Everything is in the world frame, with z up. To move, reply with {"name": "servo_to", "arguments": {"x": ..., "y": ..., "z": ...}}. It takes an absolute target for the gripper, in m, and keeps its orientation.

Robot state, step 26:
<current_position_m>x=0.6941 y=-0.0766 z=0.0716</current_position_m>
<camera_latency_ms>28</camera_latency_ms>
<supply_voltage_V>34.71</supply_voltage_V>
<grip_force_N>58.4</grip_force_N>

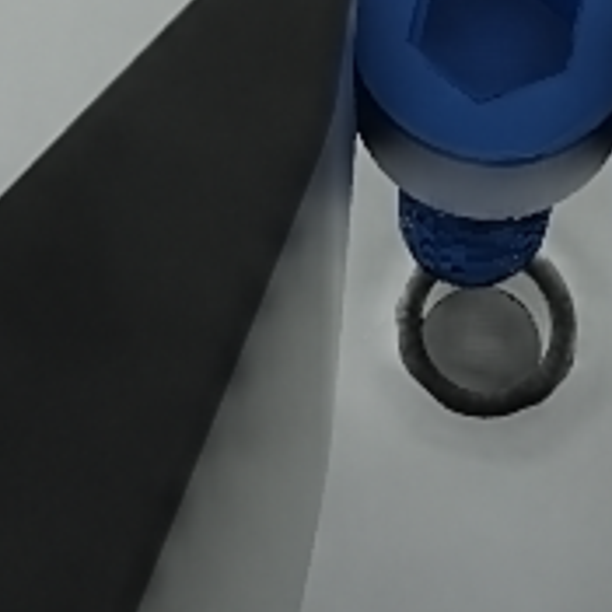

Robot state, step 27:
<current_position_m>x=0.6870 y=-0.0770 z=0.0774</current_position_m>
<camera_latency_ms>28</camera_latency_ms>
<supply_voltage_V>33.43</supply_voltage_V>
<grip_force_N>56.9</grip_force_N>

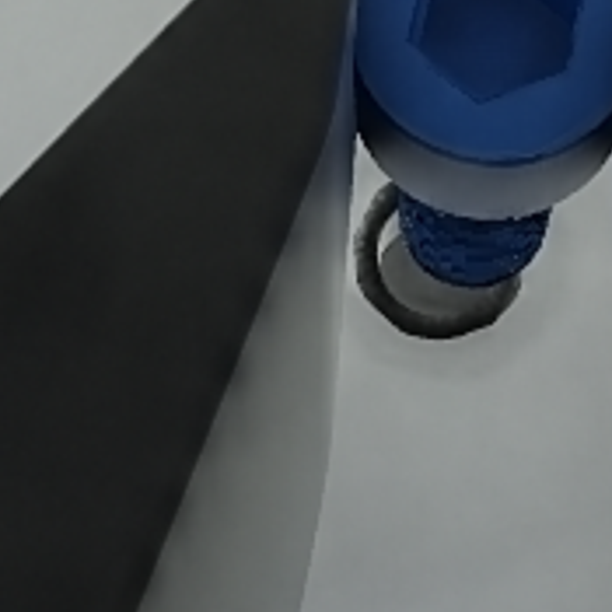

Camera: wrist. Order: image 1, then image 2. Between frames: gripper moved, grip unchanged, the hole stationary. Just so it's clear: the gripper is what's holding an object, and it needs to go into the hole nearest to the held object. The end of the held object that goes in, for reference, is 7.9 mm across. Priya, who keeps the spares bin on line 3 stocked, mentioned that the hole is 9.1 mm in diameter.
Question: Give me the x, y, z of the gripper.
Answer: x=0.6870 y=-0.0770 z=0.0774
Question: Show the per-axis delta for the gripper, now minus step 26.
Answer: x=-0.0071 y=-0.0004 z=0.0058
